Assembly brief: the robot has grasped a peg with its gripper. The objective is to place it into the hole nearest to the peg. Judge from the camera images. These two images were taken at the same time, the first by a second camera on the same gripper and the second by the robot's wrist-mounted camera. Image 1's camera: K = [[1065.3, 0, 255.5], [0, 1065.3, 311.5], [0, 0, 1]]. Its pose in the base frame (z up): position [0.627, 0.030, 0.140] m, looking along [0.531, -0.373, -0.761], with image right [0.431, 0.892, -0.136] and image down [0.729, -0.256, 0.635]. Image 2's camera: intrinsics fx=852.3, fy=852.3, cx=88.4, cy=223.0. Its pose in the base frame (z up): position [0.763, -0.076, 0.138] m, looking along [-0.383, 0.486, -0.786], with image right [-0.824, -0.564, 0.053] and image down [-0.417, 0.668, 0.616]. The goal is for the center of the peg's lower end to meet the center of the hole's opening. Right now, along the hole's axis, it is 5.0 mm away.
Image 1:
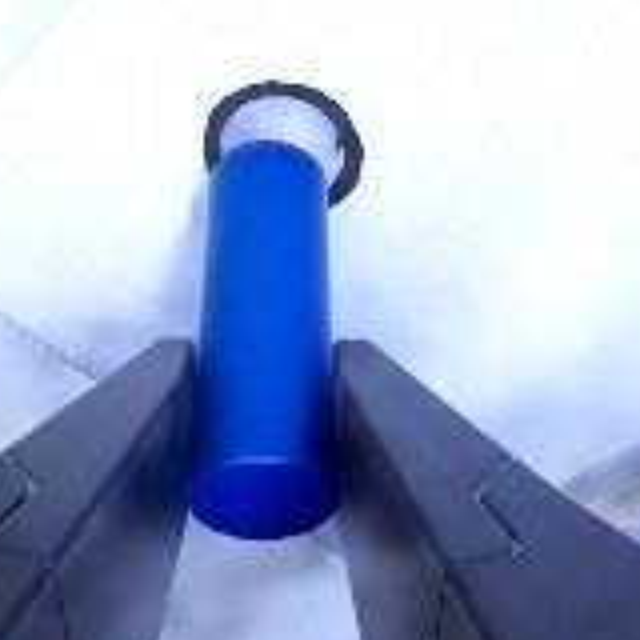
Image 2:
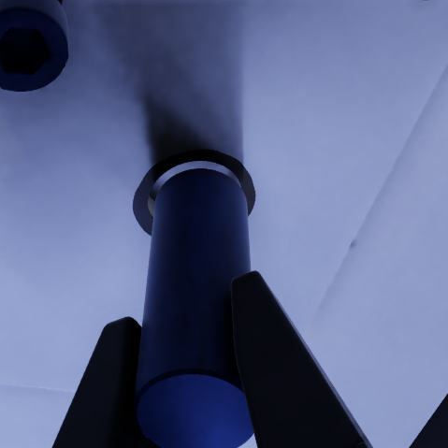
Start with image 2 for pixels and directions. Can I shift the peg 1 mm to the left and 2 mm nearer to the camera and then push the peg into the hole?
Not yet. That move goes the wrong way. Tilt the peg's rear end 9° to the right and 7° further from the camera, pivoting on its leading end. Move the peg 1 mm to the left and 2 mm further from the camera. Then guide it straight in.
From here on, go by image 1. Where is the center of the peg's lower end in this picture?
(267, 184)
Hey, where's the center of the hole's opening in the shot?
(280, 153)
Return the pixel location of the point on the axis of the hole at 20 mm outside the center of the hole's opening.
(261, 239)
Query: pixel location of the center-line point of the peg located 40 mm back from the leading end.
(265, 429)
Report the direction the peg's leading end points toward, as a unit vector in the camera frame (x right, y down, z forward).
[0.01, -0.75, 0.67]
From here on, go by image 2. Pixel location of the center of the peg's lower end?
(200, 206)
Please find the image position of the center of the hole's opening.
(195, 200)
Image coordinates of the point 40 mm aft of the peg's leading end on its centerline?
(194, 365)
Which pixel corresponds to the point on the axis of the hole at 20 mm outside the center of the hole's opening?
(213, 273)
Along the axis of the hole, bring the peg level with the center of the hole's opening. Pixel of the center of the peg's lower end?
(196, 189)
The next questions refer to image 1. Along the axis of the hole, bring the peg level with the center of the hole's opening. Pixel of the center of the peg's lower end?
(272, 165)
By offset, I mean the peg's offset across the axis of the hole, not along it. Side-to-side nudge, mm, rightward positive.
1 mm
